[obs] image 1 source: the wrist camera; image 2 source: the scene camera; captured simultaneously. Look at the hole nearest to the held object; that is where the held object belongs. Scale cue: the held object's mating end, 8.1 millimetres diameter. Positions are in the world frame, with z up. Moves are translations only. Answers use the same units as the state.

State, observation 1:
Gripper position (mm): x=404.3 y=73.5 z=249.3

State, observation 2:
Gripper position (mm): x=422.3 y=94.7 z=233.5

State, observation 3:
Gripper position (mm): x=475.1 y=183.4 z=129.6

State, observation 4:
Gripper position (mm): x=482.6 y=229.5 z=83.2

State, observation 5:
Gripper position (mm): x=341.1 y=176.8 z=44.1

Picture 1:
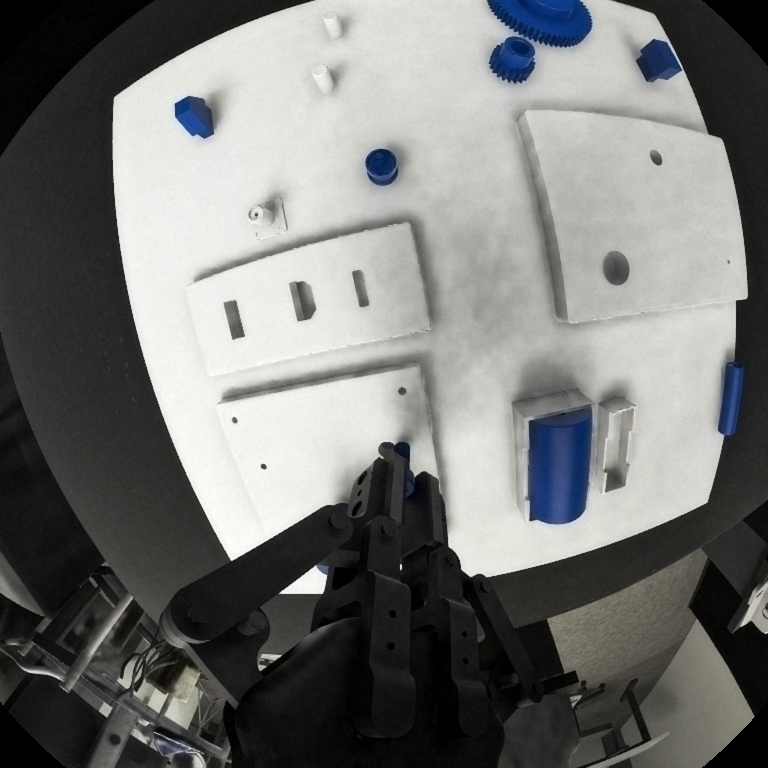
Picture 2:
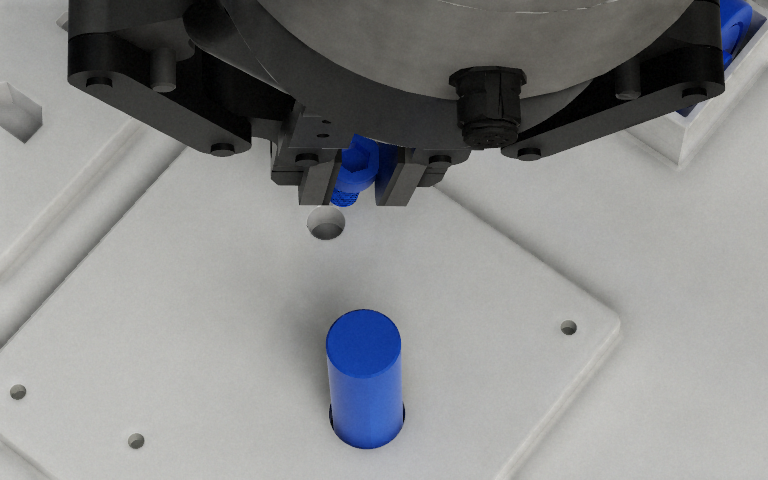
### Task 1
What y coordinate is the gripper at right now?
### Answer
176.8
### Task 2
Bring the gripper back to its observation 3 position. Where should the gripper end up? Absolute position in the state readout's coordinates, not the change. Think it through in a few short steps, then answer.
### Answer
Now at x=341.1 y=176.8 z=44.1
Move by x=134.0 y=6.6 z=85.5
x: 341.1 + 134.0 = 475.1
y: 176.8 + 6.6 = 183.4
z: 44.1 + 85.5 = 129.6
Final answer: x=475.1 y=183.4 z=129.6
